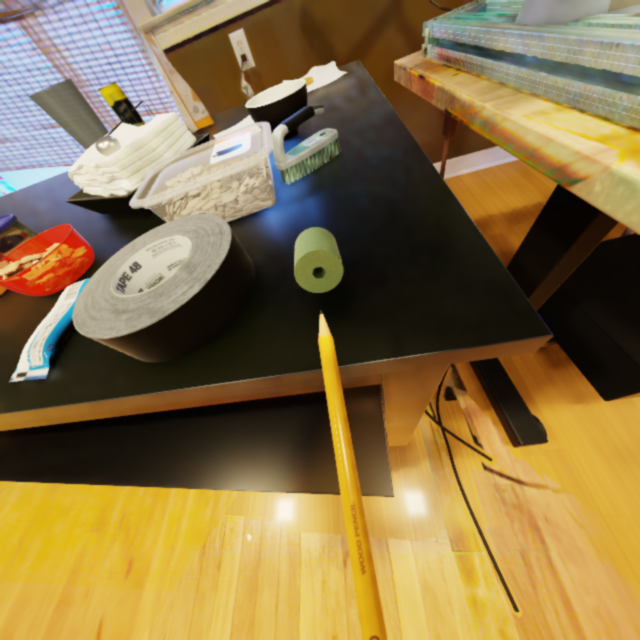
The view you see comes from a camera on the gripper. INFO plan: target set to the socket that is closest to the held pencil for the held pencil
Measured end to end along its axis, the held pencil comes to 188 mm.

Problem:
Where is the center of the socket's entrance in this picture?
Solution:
[319, 272]
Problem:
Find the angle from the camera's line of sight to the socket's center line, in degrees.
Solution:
31
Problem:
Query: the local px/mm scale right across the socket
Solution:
1.4
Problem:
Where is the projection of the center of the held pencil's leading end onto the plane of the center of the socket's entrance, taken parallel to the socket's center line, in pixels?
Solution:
[316, 268]
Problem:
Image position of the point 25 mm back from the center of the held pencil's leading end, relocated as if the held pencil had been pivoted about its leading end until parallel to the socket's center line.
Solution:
[324, 344]
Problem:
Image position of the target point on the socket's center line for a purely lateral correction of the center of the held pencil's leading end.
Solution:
[324, 314]
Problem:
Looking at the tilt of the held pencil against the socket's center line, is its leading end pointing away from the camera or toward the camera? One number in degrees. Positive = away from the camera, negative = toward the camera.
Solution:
-20
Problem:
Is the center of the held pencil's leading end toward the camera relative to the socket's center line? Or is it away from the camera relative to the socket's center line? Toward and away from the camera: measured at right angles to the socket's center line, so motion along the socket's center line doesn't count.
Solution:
Toward
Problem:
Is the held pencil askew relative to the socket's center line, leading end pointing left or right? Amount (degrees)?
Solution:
2° left
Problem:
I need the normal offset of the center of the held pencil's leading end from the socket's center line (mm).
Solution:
4.1
